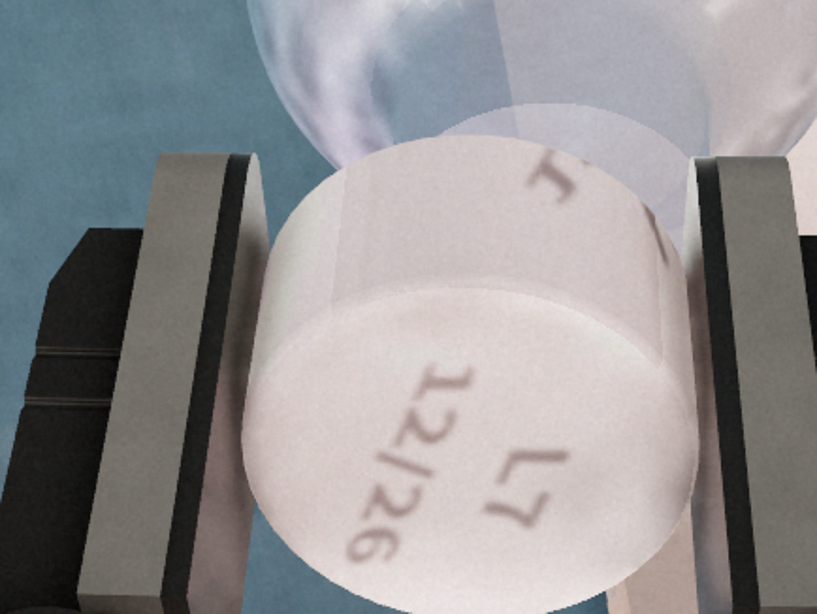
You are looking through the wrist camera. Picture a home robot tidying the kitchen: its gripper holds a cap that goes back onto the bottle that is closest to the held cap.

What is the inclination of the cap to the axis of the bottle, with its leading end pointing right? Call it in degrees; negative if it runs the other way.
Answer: 0

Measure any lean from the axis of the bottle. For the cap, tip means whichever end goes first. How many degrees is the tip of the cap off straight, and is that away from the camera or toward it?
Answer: 4°, away from the camera

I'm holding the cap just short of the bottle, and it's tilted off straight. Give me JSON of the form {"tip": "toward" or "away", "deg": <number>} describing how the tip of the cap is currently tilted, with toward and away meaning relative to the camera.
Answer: {"tip": "away", "deg": 4}

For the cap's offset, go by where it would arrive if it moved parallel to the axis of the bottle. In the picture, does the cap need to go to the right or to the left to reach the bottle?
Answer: It needs to go to the right.

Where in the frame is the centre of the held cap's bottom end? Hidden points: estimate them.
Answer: x=475, y=306

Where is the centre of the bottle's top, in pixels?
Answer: x=550, y=232

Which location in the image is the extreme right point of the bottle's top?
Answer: x=718, y=238

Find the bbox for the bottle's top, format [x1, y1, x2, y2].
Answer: [388, 104, 715, 349]

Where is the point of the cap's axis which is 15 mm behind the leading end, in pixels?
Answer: x=468, y=446

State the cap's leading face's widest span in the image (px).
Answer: 424 px

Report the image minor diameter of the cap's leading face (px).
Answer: 329 px

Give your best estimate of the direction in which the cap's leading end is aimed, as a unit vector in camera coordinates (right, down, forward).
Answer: [0.05, -0.50, 0.86]

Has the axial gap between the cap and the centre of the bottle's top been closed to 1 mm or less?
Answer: no

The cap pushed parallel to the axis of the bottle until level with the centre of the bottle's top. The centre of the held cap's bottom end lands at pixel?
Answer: x=478, y=233

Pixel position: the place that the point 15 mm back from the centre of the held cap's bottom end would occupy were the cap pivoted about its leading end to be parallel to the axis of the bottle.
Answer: x=467, y=457
